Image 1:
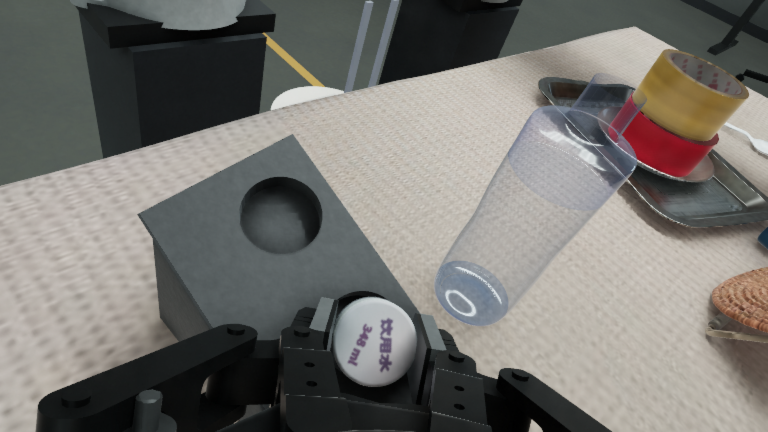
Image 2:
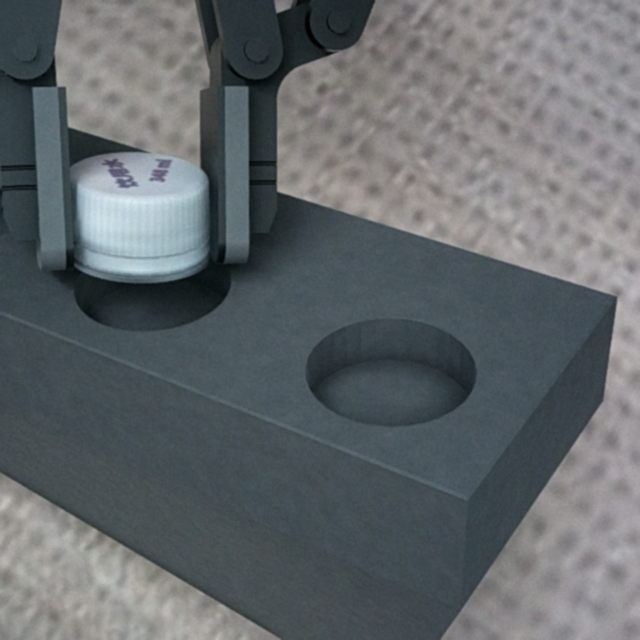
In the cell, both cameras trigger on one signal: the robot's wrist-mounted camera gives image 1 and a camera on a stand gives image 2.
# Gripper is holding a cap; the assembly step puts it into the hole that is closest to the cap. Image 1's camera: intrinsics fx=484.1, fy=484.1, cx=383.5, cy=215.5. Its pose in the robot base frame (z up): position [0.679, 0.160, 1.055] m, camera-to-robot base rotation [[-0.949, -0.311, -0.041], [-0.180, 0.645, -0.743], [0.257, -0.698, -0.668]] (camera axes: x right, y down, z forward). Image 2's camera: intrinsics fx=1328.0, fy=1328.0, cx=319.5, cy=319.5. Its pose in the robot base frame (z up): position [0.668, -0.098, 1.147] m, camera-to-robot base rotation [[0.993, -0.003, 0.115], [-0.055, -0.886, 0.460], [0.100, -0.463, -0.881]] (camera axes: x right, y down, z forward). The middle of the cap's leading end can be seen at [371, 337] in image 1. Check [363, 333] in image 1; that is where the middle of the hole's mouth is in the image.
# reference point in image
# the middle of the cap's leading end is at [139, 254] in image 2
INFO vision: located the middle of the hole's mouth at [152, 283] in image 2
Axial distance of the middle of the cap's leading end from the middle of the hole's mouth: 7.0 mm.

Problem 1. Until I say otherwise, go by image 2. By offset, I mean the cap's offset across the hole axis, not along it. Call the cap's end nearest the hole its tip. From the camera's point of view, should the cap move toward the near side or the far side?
Toward the near side.
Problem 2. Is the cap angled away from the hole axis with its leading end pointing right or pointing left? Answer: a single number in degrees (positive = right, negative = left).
-7
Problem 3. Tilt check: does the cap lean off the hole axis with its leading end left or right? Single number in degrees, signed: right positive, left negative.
-7
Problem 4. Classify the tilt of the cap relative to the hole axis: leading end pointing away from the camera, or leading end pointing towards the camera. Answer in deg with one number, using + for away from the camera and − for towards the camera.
-11
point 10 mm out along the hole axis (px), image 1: [368, 331]
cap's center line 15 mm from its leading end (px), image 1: [373, 340]
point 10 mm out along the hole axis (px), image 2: [148, 246]
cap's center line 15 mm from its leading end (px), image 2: [140, 189]
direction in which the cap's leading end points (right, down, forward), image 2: [-0.07, 0.90, 0.42]
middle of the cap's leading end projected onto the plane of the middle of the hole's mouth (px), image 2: [142, 280]
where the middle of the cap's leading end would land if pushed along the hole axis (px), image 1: [367, 338]
